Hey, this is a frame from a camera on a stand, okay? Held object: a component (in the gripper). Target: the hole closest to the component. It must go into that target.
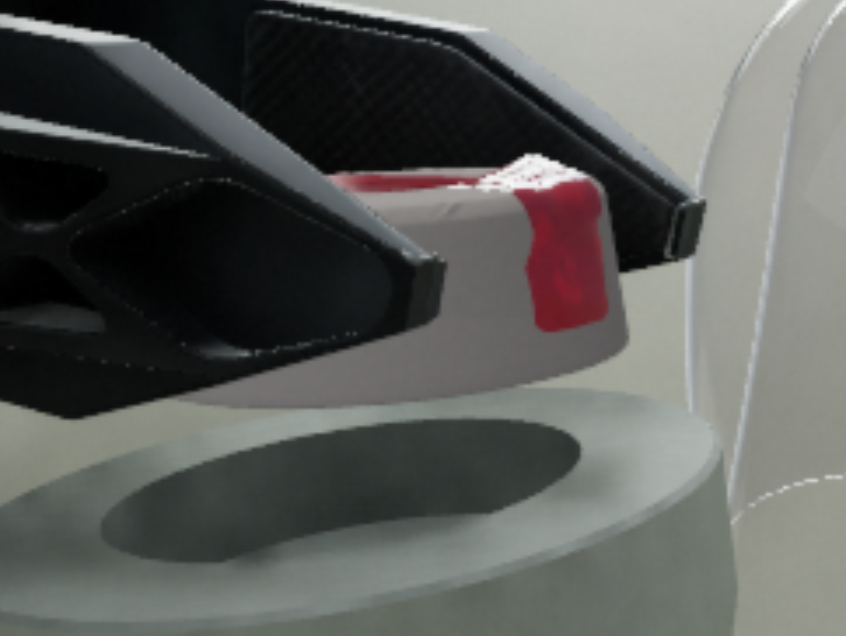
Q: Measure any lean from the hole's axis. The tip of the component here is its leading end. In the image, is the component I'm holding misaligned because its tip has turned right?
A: No
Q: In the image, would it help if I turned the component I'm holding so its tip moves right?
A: Yes
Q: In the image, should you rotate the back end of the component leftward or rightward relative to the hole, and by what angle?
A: Leftward, 3°
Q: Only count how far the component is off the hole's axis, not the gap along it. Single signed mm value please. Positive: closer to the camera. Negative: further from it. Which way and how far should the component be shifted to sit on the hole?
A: -2
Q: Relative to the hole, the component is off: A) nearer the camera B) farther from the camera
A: A
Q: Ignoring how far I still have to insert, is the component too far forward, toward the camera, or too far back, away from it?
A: It's too far forward.
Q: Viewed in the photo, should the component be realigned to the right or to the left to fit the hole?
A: Left
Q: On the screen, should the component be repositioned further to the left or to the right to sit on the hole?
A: It should be repositioned further to the left.
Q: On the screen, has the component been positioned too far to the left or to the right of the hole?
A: It has been positioned too far to the right.
